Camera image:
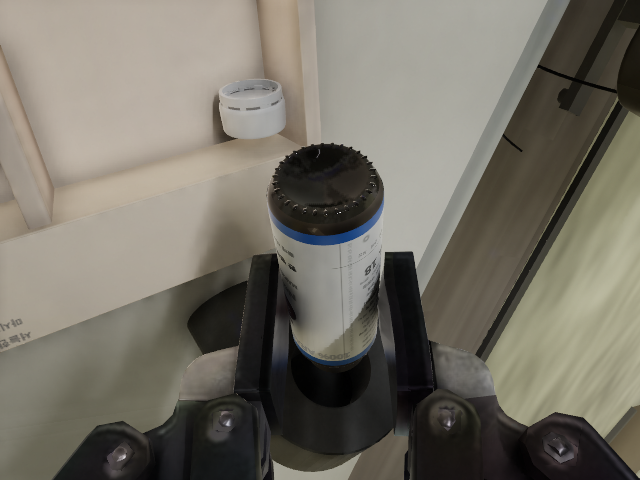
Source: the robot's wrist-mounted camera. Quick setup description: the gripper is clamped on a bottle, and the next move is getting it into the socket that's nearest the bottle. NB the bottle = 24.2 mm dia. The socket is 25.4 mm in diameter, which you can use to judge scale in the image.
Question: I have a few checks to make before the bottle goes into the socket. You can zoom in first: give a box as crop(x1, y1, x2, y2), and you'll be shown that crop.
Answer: crop(260, 110, 620, 470)
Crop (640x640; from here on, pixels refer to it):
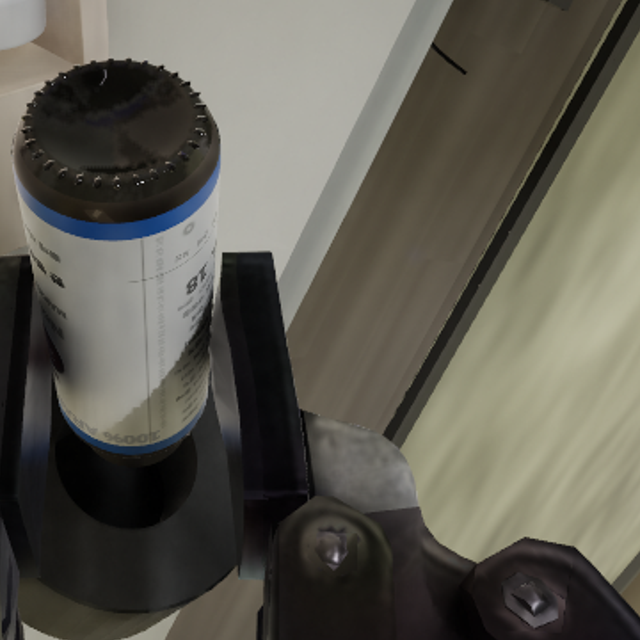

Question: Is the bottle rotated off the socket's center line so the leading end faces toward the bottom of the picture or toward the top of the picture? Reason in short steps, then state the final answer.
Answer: Leading end at (134, 417)
50 mm back along its center line: (121, 231)
If it were straight, that would be at (225, 280)
The difference has a component of 46.9 px toward the top of the picture
At about 6.88 px/mm, that's 46.9 / 6.88 = 6.8 mm
Its rear end leans asin(6.8 / 50) = 8° that way, so its leading end points toward the bottom of the picture
=> Down

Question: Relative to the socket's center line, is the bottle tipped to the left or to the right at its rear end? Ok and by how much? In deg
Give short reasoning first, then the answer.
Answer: Leading end at (134, 417)
50 mm back along its center line: (121, 231)
If it were straight, that would be at (225, 280)
The difference has a component of 98.1 px to the left
At about 7.7 px/mm, that's 98.1 / 7.7 = 12.7 mm
Its rear end leans asin(12.7 / 50) = 15° that way, so its leading end points to the right
=> Left, 15°

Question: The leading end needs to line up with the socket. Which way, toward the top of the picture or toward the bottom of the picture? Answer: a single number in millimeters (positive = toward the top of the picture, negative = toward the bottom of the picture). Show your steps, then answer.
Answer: Leading end at (134, 417), socket at (127, 454)
Gap along the axis ≈ 7.5 mm
Pushed straight in, it lands at (124, 431)
Its miss has a component of 22.9 px toward the top of the picture
Scale that way ≈ 5.55 px/mm
Offset = 22.9 / 5.55 = 4.1 mm
=> -4.1
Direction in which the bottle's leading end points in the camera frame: [0.06, 0.63, 0.77]
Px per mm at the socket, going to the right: 5.6
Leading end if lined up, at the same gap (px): (137, 440)
